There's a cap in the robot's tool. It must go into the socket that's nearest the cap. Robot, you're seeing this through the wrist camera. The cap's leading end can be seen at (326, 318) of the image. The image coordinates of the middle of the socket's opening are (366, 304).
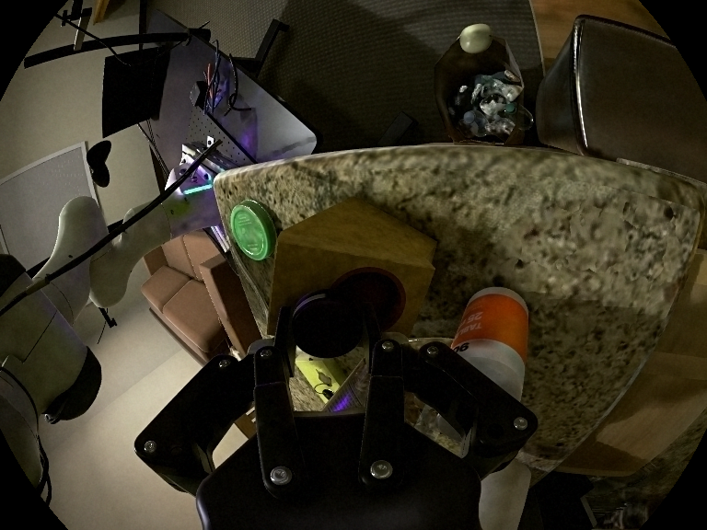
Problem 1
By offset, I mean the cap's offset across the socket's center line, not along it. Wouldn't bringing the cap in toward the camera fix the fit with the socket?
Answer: Yes
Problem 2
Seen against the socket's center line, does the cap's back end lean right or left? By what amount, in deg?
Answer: 0 degrees
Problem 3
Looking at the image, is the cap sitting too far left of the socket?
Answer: Yes
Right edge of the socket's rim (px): (401, 298)
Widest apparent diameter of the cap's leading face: 67 px
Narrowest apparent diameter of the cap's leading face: 55 px
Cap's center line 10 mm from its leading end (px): (327, 328)
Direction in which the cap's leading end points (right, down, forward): [-0.11, -0.39, 0.91]
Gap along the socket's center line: 0.6 mm
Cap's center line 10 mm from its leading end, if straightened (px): (327, 328)
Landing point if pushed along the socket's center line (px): (326, 317)
